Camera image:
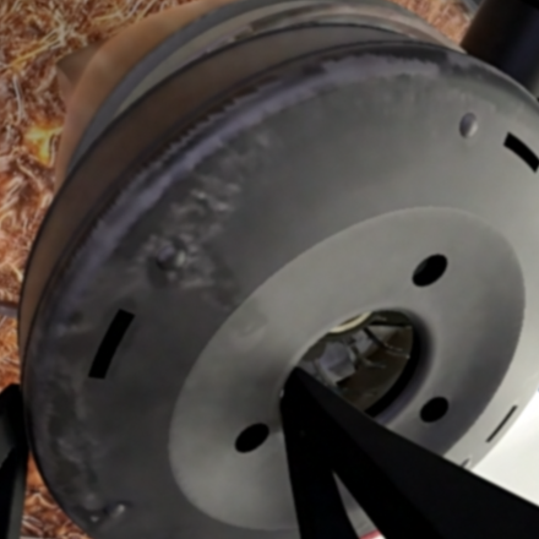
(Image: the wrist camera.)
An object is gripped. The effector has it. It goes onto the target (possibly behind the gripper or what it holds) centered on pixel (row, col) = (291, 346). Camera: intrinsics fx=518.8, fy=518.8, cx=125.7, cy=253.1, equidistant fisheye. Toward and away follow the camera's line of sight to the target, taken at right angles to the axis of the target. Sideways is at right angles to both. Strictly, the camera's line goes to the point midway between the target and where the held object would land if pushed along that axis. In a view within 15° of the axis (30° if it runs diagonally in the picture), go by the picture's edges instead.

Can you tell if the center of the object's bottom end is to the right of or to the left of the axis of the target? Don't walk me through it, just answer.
Left
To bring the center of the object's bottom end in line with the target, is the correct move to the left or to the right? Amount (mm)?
12.3 mm right
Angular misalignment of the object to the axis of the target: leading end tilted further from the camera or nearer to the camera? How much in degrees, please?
1° further
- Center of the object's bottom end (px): (317, 329)
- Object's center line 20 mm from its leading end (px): (352, 376)
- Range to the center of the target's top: 14.1 cm
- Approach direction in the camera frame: [-0.15, -0.46, 0.88]
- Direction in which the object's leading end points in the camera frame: [-0.13, -0.44, 0.89]
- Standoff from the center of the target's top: 1.8 mm
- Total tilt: 1°
